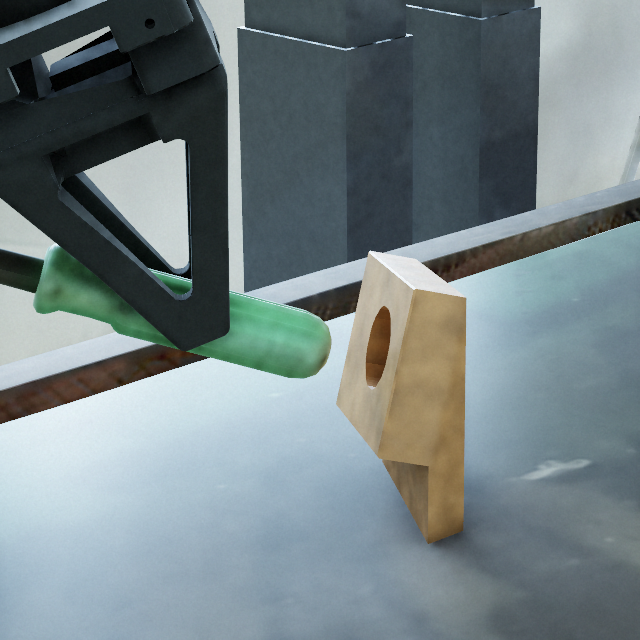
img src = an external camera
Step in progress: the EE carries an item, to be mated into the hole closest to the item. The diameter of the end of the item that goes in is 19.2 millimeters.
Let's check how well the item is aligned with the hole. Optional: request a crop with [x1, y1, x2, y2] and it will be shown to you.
[180, 300, 450, 570]
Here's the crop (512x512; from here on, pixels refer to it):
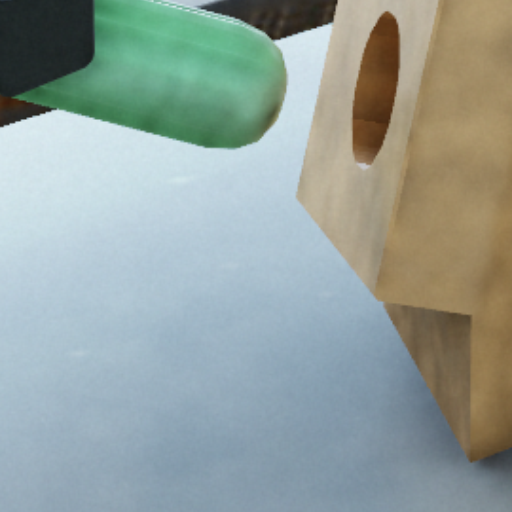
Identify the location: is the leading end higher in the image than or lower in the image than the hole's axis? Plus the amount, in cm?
0.36 cm lower
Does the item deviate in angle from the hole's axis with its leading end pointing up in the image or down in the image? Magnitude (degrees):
5 degrees down
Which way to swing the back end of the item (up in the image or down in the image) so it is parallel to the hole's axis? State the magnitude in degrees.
5 degrees down
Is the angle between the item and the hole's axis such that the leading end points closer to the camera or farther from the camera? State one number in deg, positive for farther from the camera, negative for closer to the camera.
-2
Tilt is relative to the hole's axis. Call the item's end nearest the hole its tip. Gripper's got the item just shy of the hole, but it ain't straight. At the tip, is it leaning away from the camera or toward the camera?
Toward
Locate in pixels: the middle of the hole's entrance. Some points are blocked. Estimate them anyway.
(375,90)
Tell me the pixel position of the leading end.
(281,99)
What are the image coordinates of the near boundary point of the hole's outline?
(396,93)
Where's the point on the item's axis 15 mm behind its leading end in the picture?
(185,73)
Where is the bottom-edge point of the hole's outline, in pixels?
(362,169)
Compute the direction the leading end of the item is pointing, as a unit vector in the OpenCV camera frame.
[0.95, 0.25, 0.19]
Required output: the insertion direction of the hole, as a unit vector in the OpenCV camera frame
[0.96, 0.16, 0.23]
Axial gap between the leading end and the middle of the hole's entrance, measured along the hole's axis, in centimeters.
1.37 cm
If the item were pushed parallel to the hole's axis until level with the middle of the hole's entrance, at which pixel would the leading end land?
(369,114)
